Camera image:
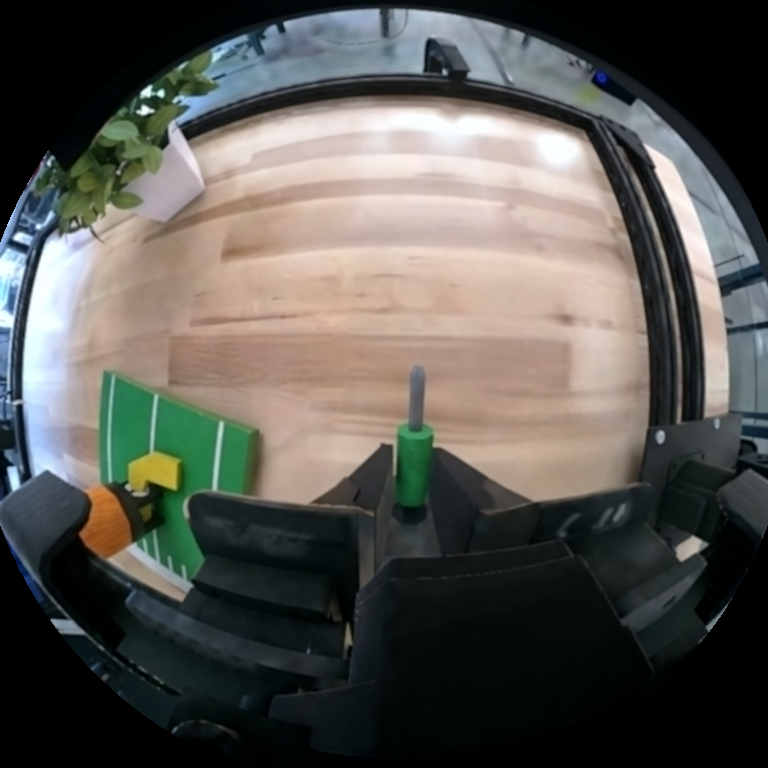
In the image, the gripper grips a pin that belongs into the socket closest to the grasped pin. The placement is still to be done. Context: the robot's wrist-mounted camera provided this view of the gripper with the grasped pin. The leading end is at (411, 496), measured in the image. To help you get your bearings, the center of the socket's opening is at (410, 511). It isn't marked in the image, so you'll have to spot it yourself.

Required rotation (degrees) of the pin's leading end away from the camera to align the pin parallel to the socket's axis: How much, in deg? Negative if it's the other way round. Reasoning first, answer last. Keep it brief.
If it were straight, the pin would be seen about 43° from end-on
It's seen about 50° from end-on
Its rear end leans 50 - 43 = 7° further from the camera, so its leading end points nearer to the camera
=> +7
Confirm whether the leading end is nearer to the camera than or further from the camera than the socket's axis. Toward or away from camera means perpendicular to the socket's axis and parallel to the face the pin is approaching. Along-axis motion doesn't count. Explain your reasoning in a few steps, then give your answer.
Leading end at (411, 496), socket at (410, 511)
Gap along the axis ≈ 6.4 mm
Pushed straight in, it lands at (410, 506)
Its miss has a component of 4.9 px further from the camera
Scale that way ≈ 1.78 px/mm
Offset = 4.9 / 1.78 = 2.8 mm
=> Further
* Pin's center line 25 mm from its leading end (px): (414, 443)
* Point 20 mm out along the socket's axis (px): (412, 477)
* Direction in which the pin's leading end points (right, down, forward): [-0.01, 0.95, 0.30]
